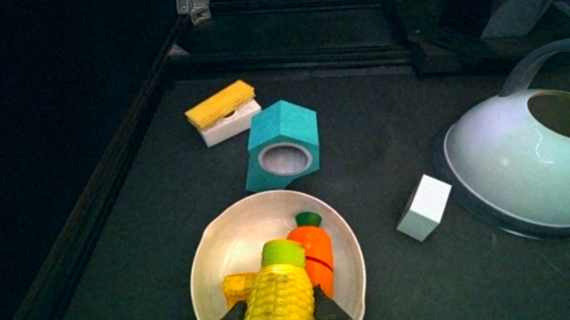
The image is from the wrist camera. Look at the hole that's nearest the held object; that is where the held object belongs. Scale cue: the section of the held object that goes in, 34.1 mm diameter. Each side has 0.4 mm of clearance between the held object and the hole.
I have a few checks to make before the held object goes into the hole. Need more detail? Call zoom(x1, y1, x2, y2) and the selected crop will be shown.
zoom(150, 70, 400, 320)
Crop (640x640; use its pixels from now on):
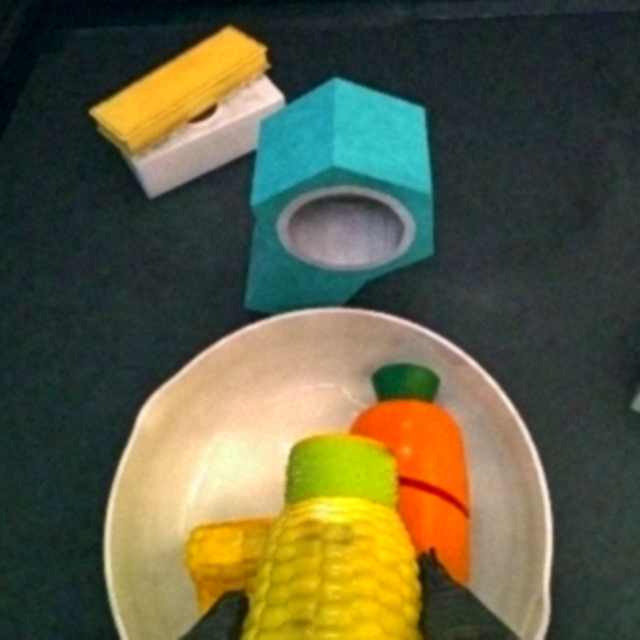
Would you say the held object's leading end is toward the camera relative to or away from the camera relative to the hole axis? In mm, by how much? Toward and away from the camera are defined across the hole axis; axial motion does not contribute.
Toward, 2.5 mm
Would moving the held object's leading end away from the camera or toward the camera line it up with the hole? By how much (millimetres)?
Away, 2.5 mm
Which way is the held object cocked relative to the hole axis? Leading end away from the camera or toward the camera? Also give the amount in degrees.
Away, 2°
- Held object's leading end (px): [342, 454]
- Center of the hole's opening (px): [346, 231]
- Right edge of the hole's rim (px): [404, 232]
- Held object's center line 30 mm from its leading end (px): [337, 596]
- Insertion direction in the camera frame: [0.01, -0.79, 0.61]
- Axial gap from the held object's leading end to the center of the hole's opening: 67.6 mm
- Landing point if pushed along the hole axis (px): [344, 226]
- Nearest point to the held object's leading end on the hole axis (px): [343, 457]
